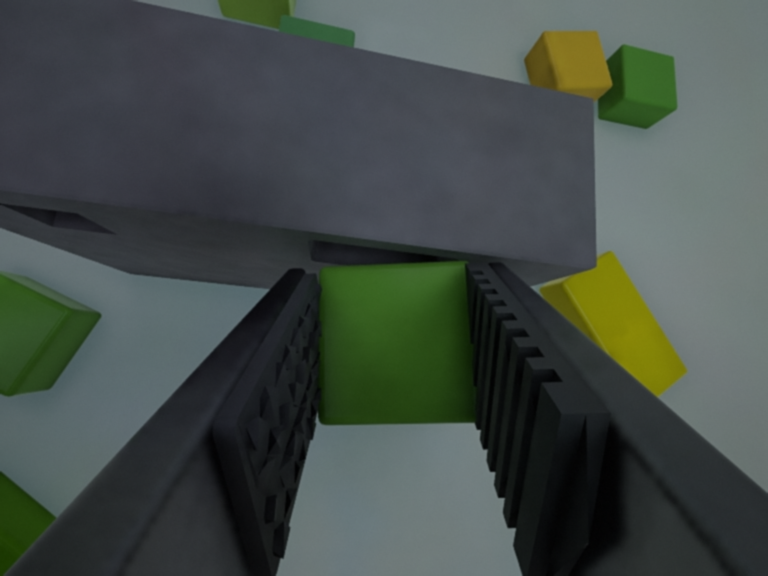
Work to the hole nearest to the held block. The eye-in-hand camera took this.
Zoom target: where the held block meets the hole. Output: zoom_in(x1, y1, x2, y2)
zoom_in(240, 110, 610, 480)
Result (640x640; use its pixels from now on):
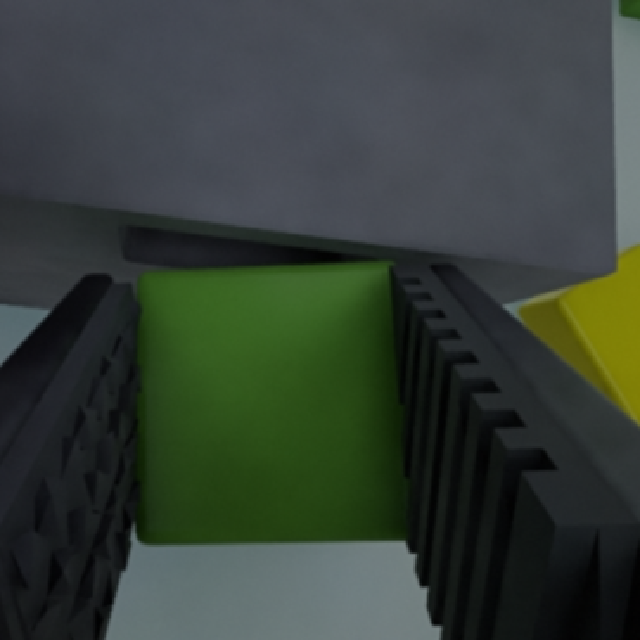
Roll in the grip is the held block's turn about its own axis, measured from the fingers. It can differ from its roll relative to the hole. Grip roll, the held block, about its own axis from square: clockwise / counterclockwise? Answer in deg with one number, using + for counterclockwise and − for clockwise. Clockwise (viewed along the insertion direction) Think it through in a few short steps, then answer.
Across its leading end, its midline runs from (150, 285) to (389, 275)
Square in the fingers, that would run from (149, 284) to (388, 276)
So it's rolled about 2° counterclockwise
Final answer: 2
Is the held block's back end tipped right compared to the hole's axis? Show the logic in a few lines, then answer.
Leading end at (268, 280)
20 mm back along its center line: (274, 450)
If it were straight, that would be at (254, 449)
The difference has a component of 19.7 px right
At about 8.7 px/mm, that's 19.7 / 8.7 = 2.3 mm
Its back end leans asin(2.3 / 20) = 7° that way, so its leading end points left
Final answer: yes
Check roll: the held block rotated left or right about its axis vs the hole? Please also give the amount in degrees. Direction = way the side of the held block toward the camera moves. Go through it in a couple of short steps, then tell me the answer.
Across its leading end, its midline runs from (150, 285) to (389, 275)
Matched to the hole, that would run from (147, 278) to (382, 281)
So it's rolled about 13° left
Final answer: left, 13°
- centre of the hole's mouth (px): (241, 260)
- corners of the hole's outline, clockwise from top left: (116, 223), (382, 258), (336, 287), (123, 261)
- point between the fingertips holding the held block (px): (270, 367)
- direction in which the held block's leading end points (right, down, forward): [-0.03, -0.98, 0.18]
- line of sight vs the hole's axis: 76°
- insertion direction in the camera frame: [0.09, -0.98, 0.17]
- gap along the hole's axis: 2.5 mm
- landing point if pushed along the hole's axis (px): (270, 260)
